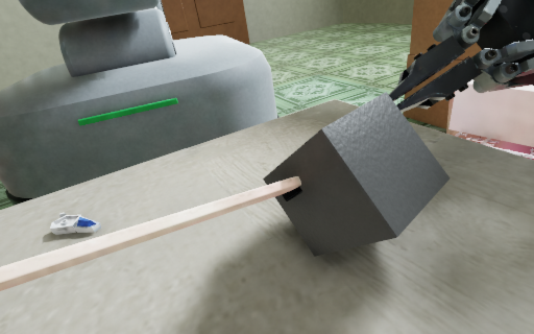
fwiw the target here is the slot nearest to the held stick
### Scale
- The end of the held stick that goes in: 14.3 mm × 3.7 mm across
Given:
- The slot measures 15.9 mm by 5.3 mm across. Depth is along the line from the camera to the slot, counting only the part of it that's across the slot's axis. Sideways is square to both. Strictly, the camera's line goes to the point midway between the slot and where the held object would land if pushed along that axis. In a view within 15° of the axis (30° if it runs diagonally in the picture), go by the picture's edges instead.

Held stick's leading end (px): (296, 183)
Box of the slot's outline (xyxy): [280, 181, 303, 201]
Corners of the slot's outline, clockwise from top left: (280, 192), (296, 181), (303, 191), (286, 201)
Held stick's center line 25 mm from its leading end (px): (249, 198)
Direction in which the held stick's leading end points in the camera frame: [0.78, -0.20, 0.60]
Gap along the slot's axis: 1.7 mm
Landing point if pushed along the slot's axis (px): (299, 181)
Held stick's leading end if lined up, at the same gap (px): (288, 194)

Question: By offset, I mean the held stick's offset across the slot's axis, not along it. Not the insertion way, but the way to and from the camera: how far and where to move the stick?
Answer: 9.7 mm farther from the camera

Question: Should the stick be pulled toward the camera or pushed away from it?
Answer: pushed

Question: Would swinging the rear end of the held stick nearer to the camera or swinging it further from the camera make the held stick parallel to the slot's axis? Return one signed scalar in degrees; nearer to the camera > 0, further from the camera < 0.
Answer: -6.8

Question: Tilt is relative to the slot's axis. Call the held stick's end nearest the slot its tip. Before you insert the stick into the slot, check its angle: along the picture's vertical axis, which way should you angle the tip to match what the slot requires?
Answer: Up

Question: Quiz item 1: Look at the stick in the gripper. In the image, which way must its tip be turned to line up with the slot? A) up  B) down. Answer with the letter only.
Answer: A
